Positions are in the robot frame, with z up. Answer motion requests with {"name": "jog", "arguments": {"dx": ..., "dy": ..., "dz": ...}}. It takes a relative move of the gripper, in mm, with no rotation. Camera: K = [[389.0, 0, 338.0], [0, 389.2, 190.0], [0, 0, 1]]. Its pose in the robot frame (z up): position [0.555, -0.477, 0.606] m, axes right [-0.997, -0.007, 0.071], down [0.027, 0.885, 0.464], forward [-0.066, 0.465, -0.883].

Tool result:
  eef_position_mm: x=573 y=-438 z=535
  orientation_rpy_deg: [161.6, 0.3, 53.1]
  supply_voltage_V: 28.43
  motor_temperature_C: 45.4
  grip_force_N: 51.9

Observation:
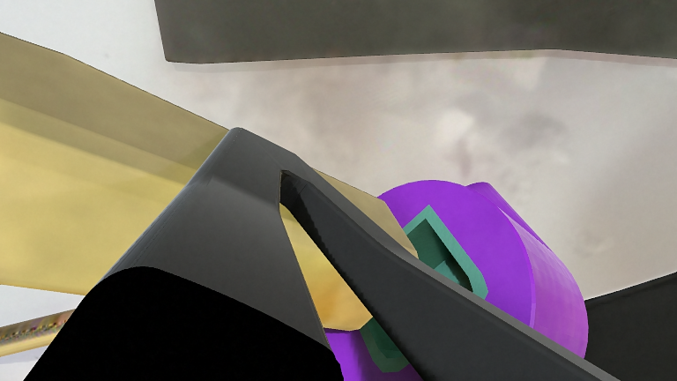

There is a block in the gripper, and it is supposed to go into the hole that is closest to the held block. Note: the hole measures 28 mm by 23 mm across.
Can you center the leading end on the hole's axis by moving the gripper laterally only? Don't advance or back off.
{"name": "jog", "arguments": {"dx": -5, "dy": -1, "dz": 8}}
